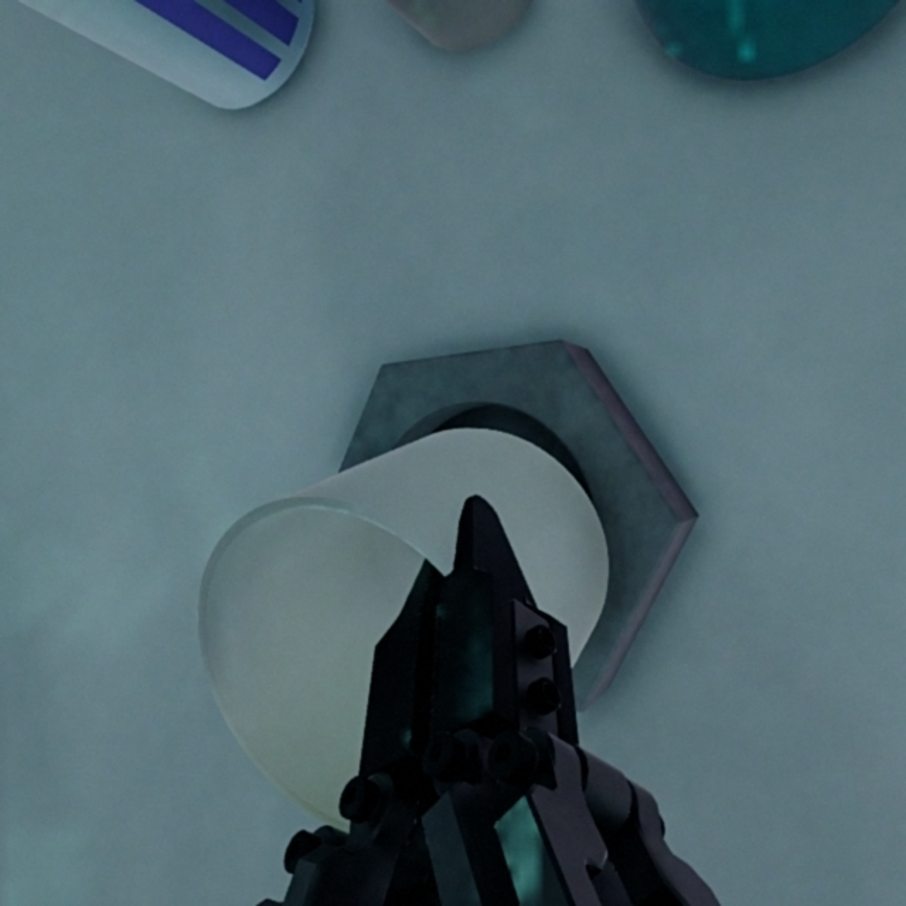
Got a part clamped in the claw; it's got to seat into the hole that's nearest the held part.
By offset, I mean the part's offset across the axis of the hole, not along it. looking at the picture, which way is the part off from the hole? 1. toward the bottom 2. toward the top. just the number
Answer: 1
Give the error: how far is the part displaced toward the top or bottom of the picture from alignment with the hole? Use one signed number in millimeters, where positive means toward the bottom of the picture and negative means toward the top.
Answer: +7 mm
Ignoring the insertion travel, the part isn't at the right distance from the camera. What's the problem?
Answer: It's too close to the camera.
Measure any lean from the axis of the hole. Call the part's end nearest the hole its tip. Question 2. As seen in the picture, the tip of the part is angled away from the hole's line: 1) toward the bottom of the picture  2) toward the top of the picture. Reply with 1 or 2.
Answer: 2
